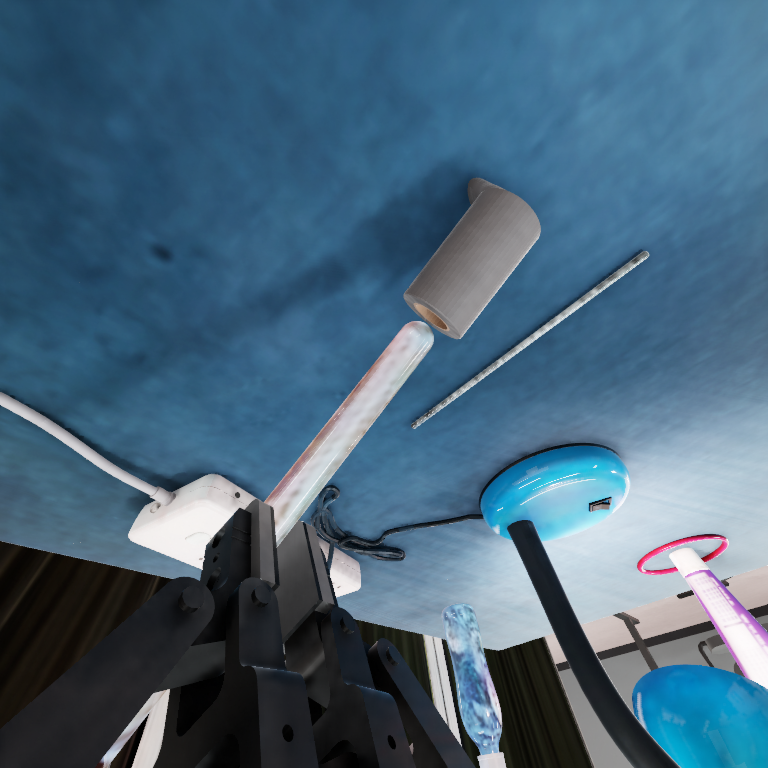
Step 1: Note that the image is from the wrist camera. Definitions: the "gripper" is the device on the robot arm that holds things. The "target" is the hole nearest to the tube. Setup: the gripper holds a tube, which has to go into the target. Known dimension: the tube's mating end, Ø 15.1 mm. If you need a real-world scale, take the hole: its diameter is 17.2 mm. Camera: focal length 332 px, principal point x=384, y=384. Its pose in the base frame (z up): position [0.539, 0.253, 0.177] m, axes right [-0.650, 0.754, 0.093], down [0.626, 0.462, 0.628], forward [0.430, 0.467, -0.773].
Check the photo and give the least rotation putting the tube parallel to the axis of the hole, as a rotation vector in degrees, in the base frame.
[-1, 7, 4]
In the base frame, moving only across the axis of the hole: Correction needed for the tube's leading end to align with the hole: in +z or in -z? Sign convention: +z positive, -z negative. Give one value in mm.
-1.9
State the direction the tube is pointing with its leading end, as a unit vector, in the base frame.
[-0.84, 0.15, -0.53]
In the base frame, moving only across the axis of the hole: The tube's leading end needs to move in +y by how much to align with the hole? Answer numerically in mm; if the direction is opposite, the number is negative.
0.6
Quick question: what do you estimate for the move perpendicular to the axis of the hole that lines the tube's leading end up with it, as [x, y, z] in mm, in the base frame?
[0.9, 0.6, -1.9]
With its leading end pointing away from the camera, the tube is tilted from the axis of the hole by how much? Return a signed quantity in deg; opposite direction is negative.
8
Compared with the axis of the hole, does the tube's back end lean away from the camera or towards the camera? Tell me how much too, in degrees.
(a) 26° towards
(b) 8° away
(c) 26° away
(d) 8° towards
d
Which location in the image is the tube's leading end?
x=426, y=325
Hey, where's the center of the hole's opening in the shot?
x=431, y=317
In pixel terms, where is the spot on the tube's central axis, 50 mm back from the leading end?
x=355, y=416
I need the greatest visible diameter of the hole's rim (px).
39 px
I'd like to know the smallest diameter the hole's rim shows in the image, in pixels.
8 px
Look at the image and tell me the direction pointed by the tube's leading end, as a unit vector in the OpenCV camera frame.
[0.61, -0.78, 0.12]
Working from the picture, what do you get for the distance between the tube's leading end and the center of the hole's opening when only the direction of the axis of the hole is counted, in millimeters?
4.5 mm
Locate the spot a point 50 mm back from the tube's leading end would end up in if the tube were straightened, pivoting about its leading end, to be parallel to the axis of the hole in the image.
x=356, y=416
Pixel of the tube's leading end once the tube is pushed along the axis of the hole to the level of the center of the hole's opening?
x=432, y=317
